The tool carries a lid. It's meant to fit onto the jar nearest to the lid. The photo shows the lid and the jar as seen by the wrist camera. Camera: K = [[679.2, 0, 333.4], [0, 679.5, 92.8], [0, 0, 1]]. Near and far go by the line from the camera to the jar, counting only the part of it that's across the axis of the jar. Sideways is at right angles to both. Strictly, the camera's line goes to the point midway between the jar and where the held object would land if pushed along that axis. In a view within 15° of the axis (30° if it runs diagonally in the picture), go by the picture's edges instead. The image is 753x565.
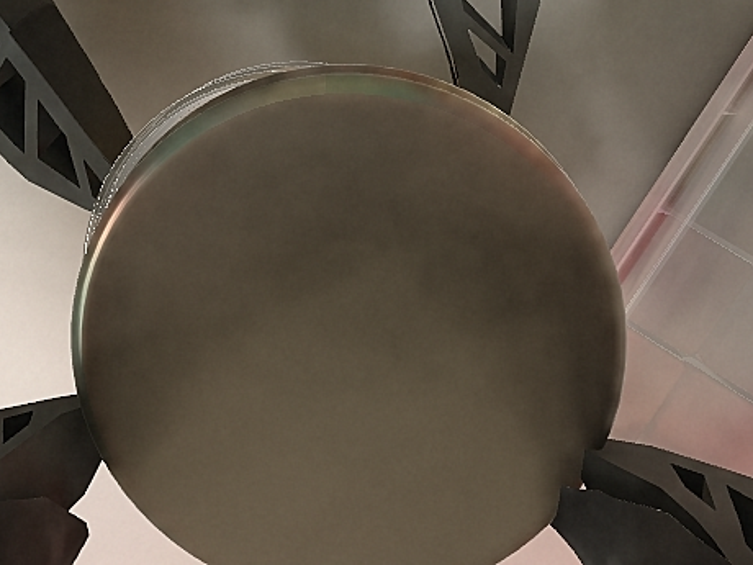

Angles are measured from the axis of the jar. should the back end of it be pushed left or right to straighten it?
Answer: left
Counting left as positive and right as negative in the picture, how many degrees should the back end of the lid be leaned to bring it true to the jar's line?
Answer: 10°
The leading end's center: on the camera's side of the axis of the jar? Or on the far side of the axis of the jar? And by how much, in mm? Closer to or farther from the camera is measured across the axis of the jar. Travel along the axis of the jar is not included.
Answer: 6.4 mm to the camera's side
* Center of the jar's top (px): (286, 294)
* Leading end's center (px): (346, 325)
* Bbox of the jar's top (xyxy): [80, 69, 517, 511]
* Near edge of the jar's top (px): (394, 97)
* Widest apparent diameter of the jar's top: 454 px
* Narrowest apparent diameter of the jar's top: 419 px
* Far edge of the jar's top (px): (185, 476)
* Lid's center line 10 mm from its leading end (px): (346, 357)
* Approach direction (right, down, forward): [0.17, -0.05, 0.98]
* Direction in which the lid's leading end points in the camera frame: [0.02, -0.13, 0.99]
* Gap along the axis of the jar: 12.6 mm
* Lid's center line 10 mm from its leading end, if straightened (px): (336, 351)
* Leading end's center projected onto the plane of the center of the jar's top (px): (357, 298)
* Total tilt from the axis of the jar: 10 deg
